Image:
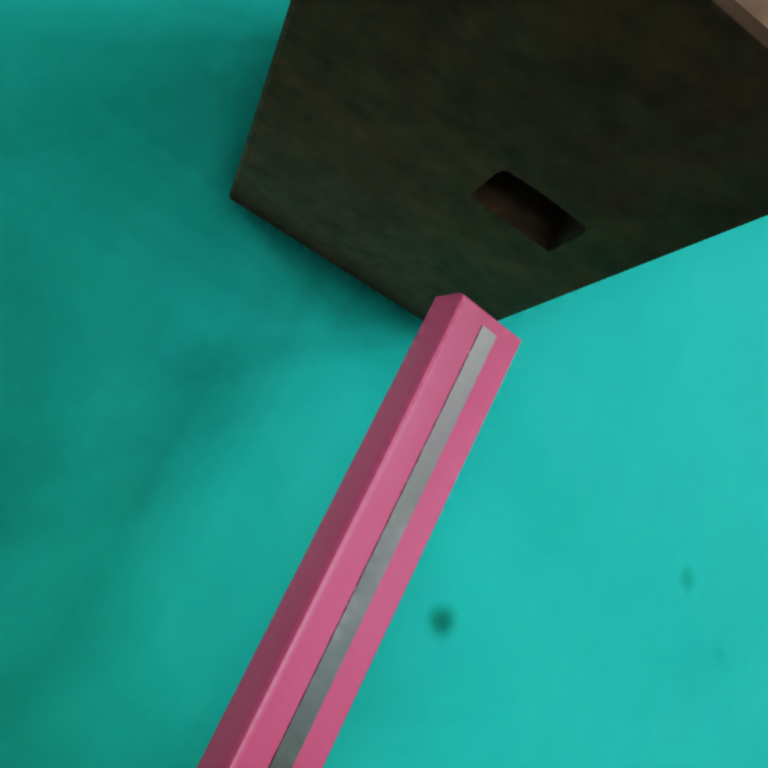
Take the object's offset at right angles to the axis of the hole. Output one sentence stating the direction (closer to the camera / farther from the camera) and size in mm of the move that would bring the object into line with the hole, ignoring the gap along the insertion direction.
Move it 5 mm farther from the camera.
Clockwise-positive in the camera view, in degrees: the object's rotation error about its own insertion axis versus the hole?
12°
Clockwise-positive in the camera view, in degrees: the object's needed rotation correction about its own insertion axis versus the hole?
-12°
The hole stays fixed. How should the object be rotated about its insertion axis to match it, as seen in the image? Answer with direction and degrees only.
counterclockwise 12 degrees
